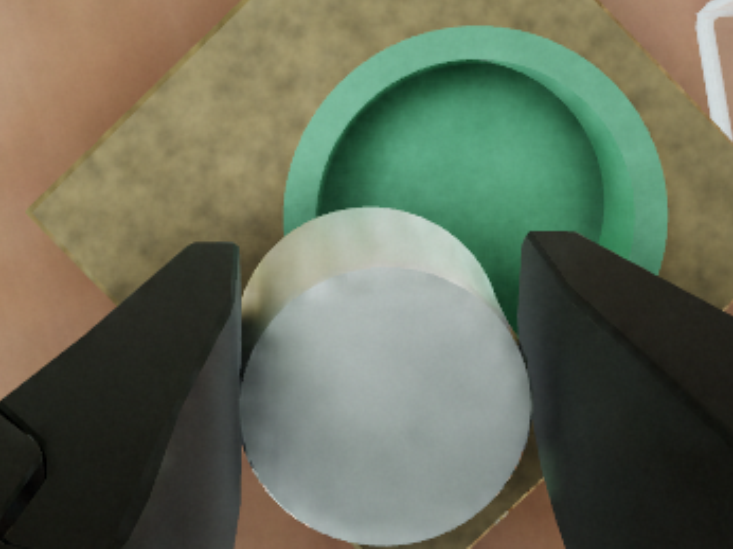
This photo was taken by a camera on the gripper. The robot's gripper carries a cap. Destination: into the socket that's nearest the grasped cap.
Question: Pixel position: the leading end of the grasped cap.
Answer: (367, 335)
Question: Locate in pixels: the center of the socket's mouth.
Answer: (475, 218)
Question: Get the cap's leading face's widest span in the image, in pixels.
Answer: 264
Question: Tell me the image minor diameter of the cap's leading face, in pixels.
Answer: 253
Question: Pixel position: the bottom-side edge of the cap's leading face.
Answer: (366, 460)
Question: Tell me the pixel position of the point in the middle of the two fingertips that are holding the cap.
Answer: (371, 306)
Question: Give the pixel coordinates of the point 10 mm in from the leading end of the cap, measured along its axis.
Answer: (376, 373)
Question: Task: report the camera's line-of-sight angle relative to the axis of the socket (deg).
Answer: 11.1
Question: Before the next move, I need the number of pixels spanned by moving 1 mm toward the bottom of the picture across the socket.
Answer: 11.1
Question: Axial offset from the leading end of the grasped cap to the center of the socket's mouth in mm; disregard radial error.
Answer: Hard to tell when looking along the axis: about 0 to 10 mm. A side view would settle it.
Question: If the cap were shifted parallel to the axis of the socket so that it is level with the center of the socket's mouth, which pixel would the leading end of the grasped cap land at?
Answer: (365, 326)
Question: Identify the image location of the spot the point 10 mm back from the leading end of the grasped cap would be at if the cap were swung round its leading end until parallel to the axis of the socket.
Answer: (376, 362)
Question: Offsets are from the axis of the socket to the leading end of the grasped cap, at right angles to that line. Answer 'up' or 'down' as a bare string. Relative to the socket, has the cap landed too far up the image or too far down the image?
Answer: down
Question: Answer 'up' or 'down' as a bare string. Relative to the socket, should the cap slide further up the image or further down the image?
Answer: up
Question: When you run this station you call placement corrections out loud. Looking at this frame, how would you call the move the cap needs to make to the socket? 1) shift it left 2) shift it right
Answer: 2
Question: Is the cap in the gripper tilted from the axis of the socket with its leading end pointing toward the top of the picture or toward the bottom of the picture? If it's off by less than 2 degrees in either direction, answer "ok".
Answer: up
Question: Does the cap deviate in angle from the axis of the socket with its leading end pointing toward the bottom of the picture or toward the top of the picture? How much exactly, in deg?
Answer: 5.0 degrees up
